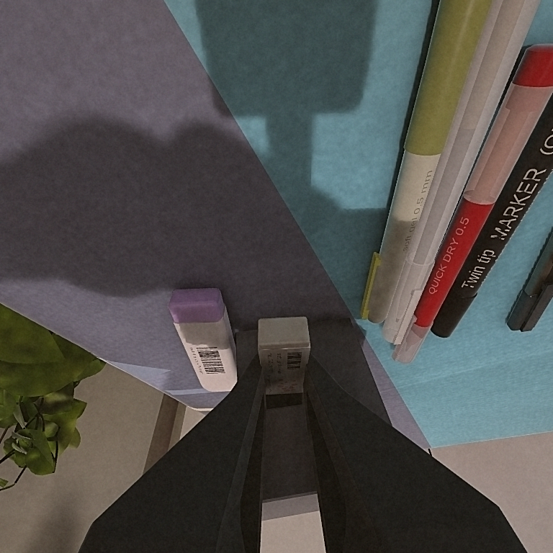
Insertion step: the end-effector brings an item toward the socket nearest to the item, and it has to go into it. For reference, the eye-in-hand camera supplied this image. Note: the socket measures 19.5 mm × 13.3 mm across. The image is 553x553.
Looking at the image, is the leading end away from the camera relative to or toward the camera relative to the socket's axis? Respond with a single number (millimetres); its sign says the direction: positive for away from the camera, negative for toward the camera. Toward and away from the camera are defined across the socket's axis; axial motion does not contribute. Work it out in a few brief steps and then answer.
Leading end at (283, 383), socket at (285, 391)
Gap along the axis ≈ 3.5 mm
Pushed straight in, it lands at (283, 386)
Its miss has a component of 4.6 px away from the camera
Scale that way ≈ 2.16 px/mm
Offset = 4.6 / 2.16 = 2.1 mm
Answer: 2.1
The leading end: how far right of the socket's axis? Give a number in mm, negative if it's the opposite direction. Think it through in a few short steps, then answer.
Leading end at (283, 383), socket at (285, 391)
Gap along the axis ≈ 3.5 mm
Pushed straight in, it lands at (283, 386)
Its miss has a component of 1.3 px left
Scale that way ≈ 2.2 px/mm
Offset = 1.3 / 2.2 = 0.6 mm
Answer: -0.6
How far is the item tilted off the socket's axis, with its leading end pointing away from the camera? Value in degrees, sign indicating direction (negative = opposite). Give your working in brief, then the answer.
Leading end at (283, 383)
50 mm back along its center line: (283, 331)
If it were straight, that would be at (280, 313)
The difference has a component of 16.7 px toward the camera
At about 2.55 px/mm, that's 16.7 / 2.55 = 6.5 mm
Its back end leans asin(6.5 / 50) = 7° that way, so its leading end points away from the camera
Answer: 7
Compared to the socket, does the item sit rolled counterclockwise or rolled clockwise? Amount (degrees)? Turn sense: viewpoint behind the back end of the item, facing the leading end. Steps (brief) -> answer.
Across its leading end, its midline runs from (266, 384) to (300, 382)
Matched to the socket, that would run from (266, 386) to (300, 381)
So it's rolled about 5° clockwise
Answer: 5° clockwise
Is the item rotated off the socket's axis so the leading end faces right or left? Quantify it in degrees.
1° left
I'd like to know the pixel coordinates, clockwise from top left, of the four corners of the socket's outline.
(262, 380), (303, 374), (309, 403), (265, 409)
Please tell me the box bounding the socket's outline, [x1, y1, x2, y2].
[262, 374, 309, 409]
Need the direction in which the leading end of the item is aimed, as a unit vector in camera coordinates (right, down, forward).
[0.02, 0.62, 0.79]
